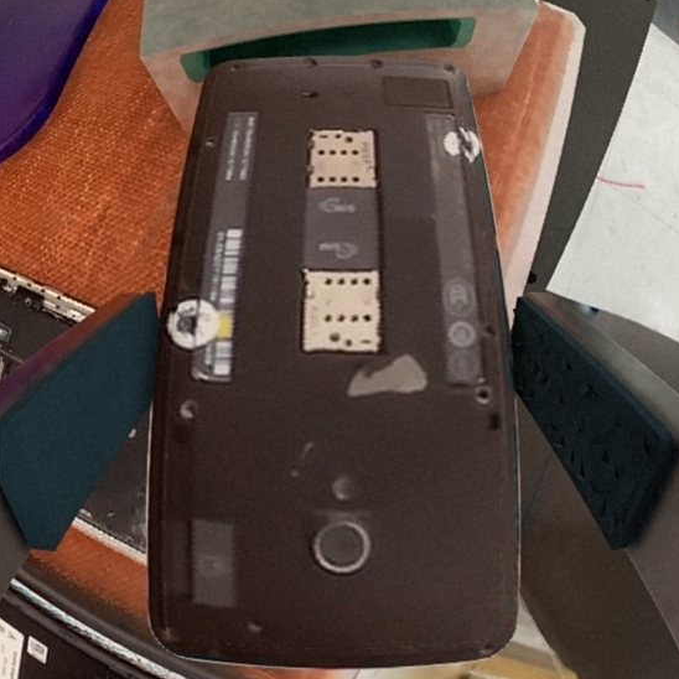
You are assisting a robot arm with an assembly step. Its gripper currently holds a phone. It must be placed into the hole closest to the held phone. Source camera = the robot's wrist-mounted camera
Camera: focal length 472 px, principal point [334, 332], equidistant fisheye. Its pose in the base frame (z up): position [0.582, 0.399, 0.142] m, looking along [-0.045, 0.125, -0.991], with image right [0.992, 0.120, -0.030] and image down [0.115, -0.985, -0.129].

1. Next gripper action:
Tilt the phone's tail end 8° to the right and 10° further from the camera, pivoting on its leading end. Shift the phone 1.8 mm nearer to the camera. Then push it straight in.

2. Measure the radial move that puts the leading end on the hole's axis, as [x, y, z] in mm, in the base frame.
[0.0, 0.0, 1.8]

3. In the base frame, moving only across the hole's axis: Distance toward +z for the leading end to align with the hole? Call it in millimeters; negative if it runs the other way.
1.8

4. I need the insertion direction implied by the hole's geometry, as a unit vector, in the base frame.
[-0.27, 0.96, 0.00]
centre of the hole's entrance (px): [330, 43]
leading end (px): [334, 65]
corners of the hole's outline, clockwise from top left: [193, 53], [462, 18], [454, 46], [205, 79]
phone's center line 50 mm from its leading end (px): [334, 211]
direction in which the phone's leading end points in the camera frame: [0.00, -0.96, 0.29]
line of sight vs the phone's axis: 41°
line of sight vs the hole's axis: 48°
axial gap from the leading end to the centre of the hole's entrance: 7.5 mm
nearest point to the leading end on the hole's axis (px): [334, 61]
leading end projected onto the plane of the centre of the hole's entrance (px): [330, 46]
